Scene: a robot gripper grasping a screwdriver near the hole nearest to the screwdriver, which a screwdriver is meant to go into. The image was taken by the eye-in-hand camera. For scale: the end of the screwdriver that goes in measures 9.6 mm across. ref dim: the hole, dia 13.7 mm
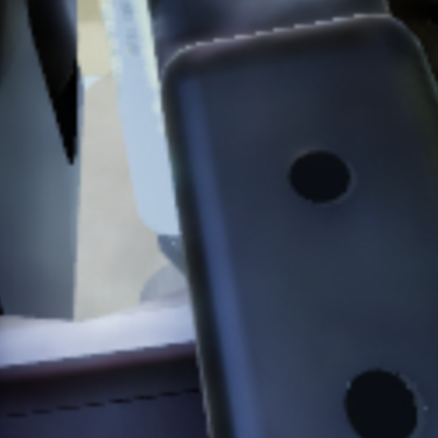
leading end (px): [189, 275]
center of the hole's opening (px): [193, 297]
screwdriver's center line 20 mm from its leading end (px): [170, 157]
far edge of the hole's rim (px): [186, 257]
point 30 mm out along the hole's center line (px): [158, 89]
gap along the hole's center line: 4.2 mm
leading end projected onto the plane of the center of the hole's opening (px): [194, 303]
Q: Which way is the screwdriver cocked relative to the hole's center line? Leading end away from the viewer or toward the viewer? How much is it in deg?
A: 10° away
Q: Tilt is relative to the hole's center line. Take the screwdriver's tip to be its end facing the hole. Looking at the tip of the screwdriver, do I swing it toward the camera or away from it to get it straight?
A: Toward
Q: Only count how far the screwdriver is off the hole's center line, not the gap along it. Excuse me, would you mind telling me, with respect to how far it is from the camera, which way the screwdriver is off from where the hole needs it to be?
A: Too near the camera
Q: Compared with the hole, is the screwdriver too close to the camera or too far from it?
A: Too close
